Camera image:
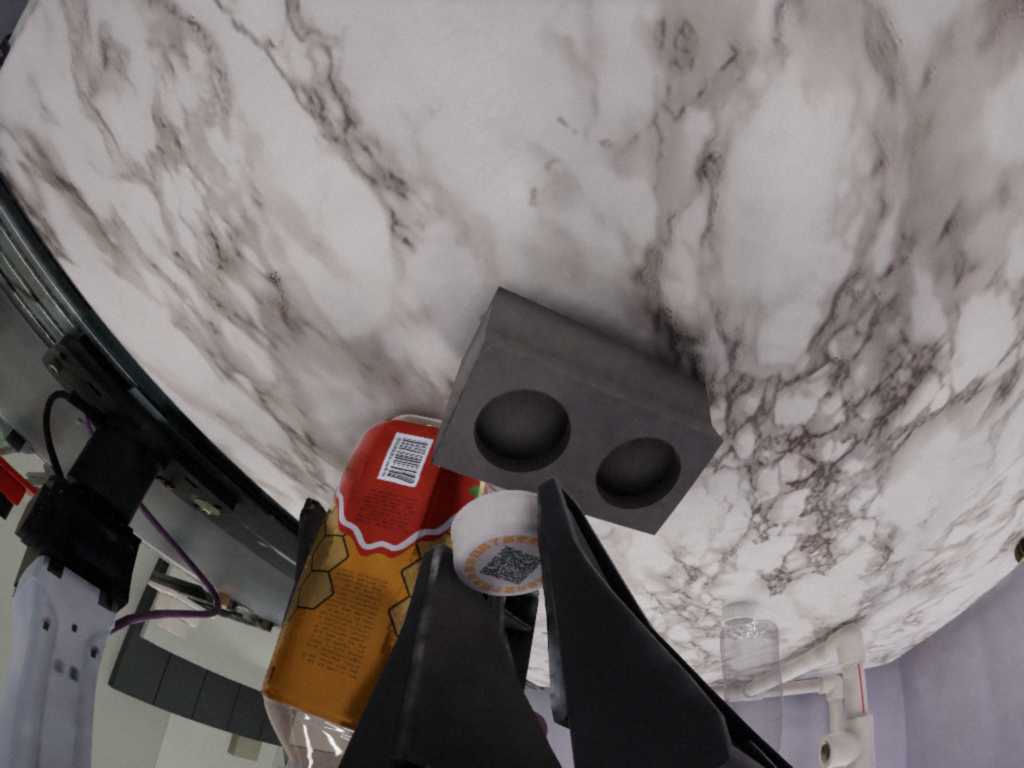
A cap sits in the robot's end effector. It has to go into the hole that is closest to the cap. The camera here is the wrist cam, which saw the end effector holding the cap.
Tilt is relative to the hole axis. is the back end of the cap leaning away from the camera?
yes
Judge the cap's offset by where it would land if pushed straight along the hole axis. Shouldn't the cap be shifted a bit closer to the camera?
Yes
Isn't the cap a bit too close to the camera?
No
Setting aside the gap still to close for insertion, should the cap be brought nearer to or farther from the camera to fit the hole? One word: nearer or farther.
nearer
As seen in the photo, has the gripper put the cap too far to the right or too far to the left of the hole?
It has put it too far to the left.
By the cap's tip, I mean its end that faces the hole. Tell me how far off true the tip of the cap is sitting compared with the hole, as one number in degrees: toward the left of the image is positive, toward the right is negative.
4°
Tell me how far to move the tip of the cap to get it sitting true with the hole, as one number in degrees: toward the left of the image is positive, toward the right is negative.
-4°
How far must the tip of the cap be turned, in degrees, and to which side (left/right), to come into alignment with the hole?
4 degrees, right
